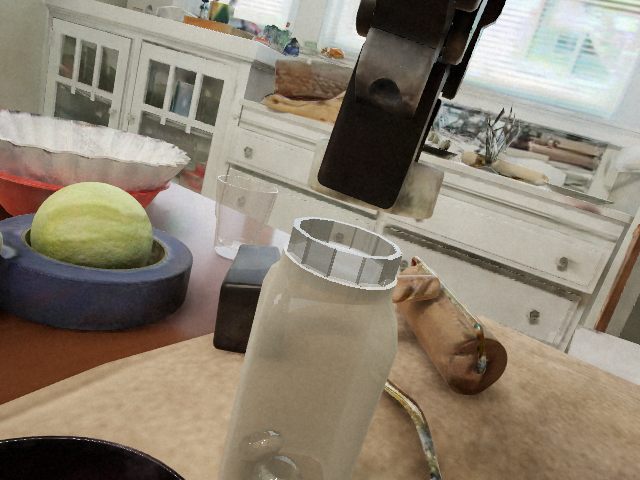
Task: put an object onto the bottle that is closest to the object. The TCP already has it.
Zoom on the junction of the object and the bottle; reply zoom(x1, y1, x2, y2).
zoom(270, 90, 490, 310)
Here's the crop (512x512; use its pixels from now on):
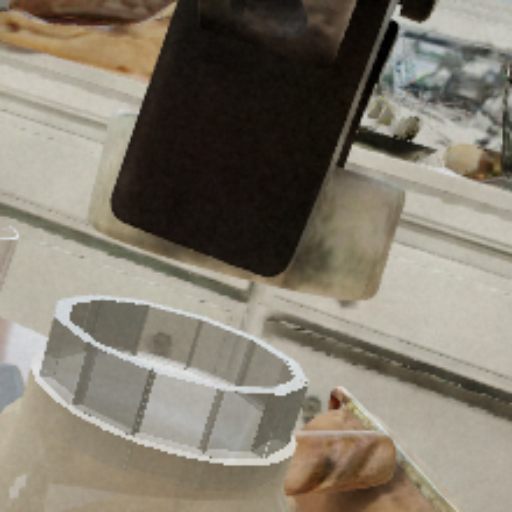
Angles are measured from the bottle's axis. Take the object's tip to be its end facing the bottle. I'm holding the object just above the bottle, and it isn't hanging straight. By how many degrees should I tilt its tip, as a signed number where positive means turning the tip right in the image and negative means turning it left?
-2°
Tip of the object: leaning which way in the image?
Right
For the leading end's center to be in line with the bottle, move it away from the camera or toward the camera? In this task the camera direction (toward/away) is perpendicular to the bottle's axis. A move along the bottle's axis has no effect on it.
Toward
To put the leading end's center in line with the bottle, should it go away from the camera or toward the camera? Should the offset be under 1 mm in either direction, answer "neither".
Toward
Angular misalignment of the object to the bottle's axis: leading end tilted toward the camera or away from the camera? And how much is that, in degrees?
Toward, 5°
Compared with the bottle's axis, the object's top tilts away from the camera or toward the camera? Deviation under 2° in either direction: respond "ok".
Away
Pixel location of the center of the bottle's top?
(181, 340)
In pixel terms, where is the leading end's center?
(227, 260)
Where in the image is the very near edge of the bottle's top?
(168, 375)
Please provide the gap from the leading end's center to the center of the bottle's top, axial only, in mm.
11 mm
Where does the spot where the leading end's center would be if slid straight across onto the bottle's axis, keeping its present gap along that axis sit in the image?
(204, 262)
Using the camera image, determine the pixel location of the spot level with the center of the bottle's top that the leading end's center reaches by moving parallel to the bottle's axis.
(204, 335)
